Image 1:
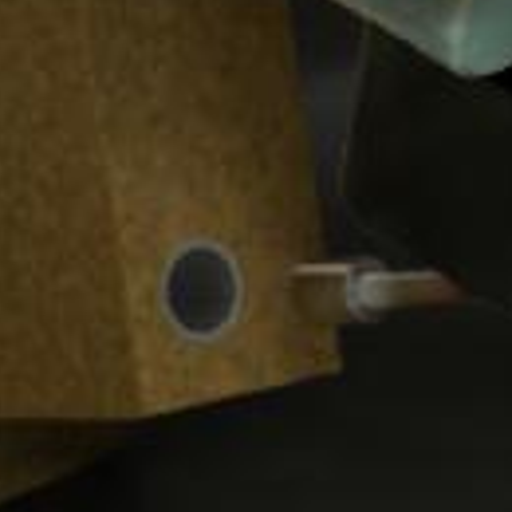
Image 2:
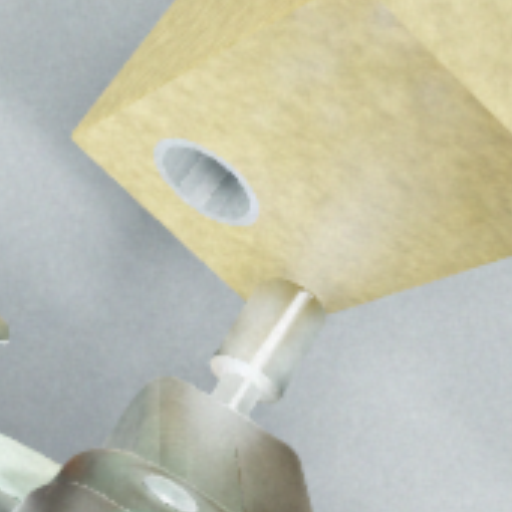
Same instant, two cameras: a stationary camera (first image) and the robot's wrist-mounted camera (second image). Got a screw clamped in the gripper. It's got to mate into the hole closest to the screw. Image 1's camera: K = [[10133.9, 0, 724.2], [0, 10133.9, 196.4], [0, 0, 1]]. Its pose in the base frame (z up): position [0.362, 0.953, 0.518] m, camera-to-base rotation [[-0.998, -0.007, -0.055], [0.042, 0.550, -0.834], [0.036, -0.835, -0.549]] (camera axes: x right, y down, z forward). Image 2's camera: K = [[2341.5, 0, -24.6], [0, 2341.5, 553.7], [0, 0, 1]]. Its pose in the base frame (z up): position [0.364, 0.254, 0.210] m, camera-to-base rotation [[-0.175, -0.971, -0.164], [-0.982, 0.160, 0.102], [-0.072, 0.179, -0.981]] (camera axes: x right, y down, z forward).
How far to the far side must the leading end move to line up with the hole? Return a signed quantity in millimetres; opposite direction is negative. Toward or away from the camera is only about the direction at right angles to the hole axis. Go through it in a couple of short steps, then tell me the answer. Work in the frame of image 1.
Image 1: leading end at x=311, y=292, hole at x=201, y=290
Image 2: leading end at x=294, y=299, hole at x=206, y=182
Let g be the gap along the axis, d the offset away from image 1's camera, and s the offset downward in image 1
s ≈ 0.3 mm
In image 1 it looks 9.2 mm out along the axis: 0.61 g + 0.8 d = 9.2
In image 2 it looks 2.8 mm out along the axis: 0.89 g + 0.18 d + 0.41 s = 2.8
Solving: g = 0.8 mm, d = 10.9 mm
Final answer: -10.9
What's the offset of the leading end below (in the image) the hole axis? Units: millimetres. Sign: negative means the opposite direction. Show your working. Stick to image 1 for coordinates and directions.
Leading end at x=311, y=292, hole at x=201, y=290
Gap along the axis ≈ 0.8 mm
Pushed straight in, it lands at x=305, y=292
Its miss has a component of 3.8 px toward the bottom of the picture
Scale that way ≈ 11.95 px/mm
Offset = 3.8 / 11.95 = 0.3 mm
Final answer: 0.3
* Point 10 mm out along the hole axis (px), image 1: x=274, y=289
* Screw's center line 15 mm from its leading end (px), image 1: x=432, y=288
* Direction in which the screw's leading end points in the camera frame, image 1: [-0.70, 0.03, 0.72]
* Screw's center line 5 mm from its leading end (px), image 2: x=260, y=355
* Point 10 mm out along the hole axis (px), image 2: x=125, y=290
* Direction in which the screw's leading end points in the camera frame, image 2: [0.52, -0.81, 0.27]
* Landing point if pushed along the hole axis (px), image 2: x=300, y=291
